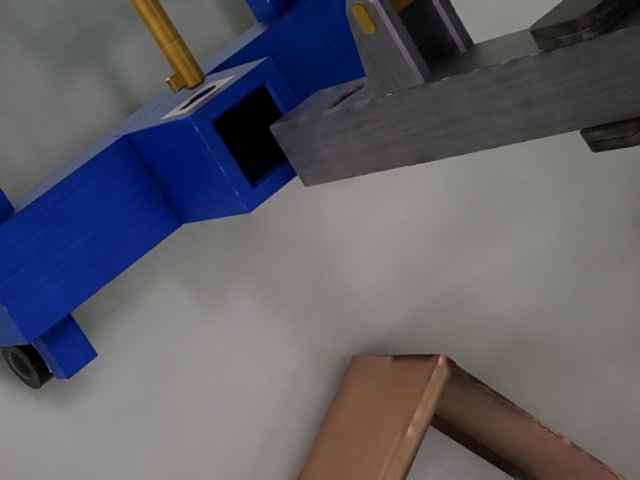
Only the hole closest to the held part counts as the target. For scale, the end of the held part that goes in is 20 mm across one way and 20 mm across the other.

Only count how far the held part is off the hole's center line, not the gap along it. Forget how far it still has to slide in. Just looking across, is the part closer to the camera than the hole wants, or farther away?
farther away

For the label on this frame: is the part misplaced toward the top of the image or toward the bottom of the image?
Bottom
